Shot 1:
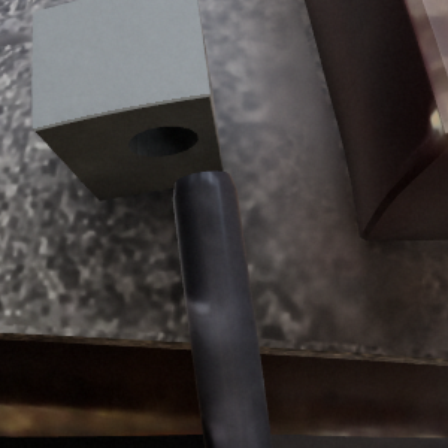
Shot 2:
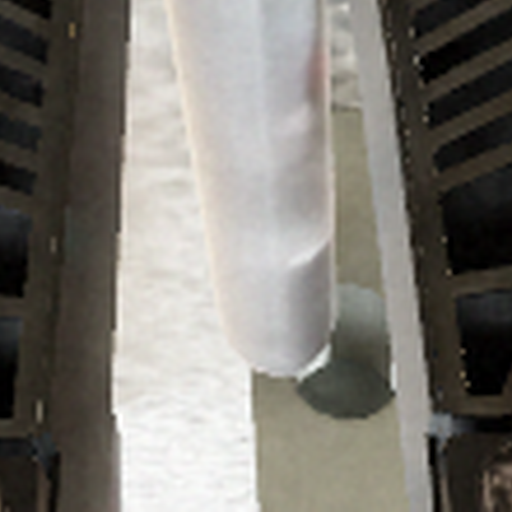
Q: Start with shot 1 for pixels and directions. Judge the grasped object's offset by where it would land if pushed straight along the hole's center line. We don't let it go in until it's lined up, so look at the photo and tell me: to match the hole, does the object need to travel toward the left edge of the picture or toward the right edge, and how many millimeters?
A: Toward the left edge, 8.8 mm
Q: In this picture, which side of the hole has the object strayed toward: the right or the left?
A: It has strayed toward the right.
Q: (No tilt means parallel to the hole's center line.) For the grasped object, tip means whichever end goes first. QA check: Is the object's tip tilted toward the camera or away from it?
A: The tip is tilted 4.3° toward the camera.
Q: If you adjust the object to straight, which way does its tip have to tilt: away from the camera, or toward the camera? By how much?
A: Away from the camera, 4.3 degrees
